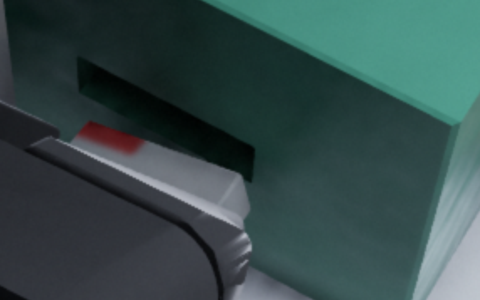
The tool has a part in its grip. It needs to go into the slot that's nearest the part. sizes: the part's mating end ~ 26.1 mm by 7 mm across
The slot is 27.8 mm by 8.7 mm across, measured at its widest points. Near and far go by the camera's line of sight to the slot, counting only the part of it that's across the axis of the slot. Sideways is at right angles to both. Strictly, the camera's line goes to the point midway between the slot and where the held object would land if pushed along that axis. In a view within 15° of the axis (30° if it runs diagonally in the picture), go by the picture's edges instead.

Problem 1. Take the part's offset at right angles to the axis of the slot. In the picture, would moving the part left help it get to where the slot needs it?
Yes

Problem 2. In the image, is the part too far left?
No

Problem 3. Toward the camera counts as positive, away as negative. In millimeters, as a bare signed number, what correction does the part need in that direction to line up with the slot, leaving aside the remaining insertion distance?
3.6

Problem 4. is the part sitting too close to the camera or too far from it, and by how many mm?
too far from the camera, 3.6 mm

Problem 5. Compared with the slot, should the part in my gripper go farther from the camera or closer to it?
It should go closer to the camera.

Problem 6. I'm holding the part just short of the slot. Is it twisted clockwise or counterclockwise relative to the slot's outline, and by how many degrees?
Counterclockwise, 16 degrees.
